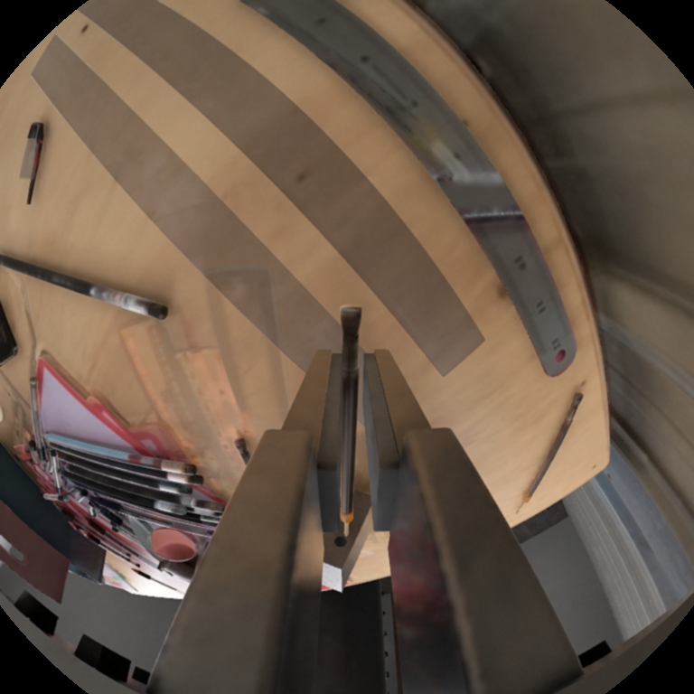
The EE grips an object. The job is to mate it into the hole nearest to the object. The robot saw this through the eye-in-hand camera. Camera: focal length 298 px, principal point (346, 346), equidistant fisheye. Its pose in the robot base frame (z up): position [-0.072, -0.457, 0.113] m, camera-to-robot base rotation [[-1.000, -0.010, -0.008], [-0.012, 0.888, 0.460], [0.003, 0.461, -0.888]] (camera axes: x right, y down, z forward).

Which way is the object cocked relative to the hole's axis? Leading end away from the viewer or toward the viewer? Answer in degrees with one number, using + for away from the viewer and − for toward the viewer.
0

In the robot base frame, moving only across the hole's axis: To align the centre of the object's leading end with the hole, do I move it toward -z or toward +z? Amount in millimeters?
+z, 3 mm

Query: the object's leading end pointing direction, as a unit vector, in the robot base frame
[0.00, 1.00, 0.00]

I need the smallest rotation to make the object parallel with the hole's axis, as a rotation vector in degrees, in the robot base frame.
[0, 0, 0]

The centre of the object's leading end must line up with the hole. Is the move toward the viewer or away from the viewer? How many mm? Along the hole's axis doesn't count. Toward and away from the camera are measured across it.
toward, 3 mm

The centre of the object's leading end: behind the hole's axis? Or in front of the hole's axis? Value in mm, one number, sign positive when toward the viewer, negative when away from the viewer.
-3

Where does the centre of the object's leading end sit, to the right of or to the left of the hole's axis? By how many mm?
right, 3 mm

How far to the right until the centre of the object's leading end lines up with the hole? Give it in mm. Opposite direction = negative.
-3

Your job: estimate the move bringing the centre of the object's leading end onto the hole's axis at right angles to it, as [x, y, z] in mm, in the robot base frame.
[3.1, 0.0, 3.0]
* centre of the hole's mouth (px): (340, 541)
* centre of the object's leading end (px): (346, 535)
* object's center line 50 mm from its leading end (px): (347, 485)
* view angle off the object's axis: 26 degrees
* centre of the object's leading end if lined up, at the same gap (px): (340, 540)
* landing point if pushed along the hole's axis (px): (346, 537)
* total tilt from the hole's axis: 0 degrees
